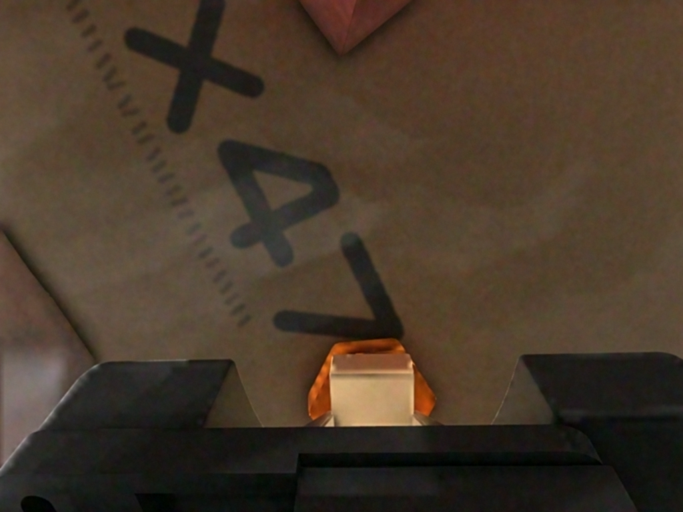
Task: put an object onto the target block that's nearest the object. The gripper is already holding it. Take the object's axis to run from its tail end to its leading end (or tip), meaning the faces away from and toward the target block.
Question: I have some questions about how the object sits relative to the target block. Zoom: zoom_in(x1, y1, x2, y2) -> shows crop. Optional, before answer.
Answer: zoom_in(250, 272, 490, 512)
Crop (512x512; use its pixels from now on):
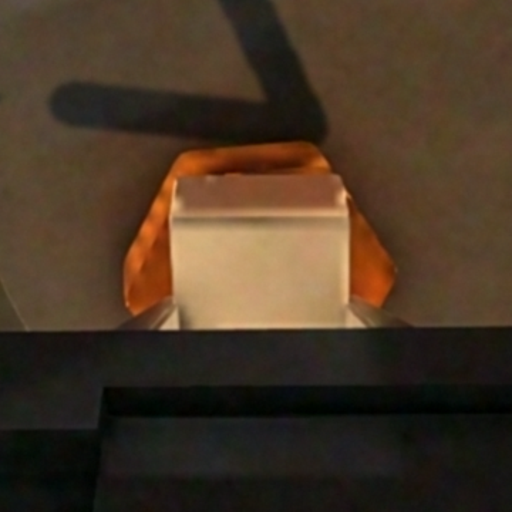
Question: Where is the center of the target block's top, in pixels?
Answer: [263, 287]
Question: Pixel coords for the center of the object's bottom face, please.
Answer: [261, 318]
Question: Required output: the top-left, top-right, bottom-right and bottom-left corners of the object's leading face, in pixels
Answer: [175, 173], [341, 171], [341, 454], [187, 453]
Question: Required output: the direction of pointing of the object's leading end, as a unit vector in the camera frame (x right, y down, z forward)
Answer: [0.05, -0.23, 0.97]
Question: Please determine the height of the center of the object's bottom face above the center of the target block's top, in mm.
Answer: 11.2 mm
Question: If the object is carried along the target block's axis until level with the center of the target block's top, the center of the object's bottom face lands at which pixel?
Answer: [251, 288]
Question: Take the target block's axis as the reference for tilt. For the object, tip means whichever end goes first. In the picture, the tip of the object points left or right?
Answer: right
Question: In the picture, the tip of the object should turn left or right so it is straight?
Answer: left
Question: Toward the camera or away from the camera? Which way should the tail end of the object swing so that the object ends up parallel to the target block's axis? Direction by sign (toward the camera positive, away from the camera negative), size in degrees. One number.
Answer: +3
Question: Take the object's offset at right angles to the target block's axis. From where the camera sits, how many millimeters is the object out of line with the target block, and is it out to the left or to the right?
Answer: 2.2 mm, to the left
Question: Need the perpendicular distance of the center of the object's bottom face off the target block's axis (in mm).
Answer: 2.3 mm
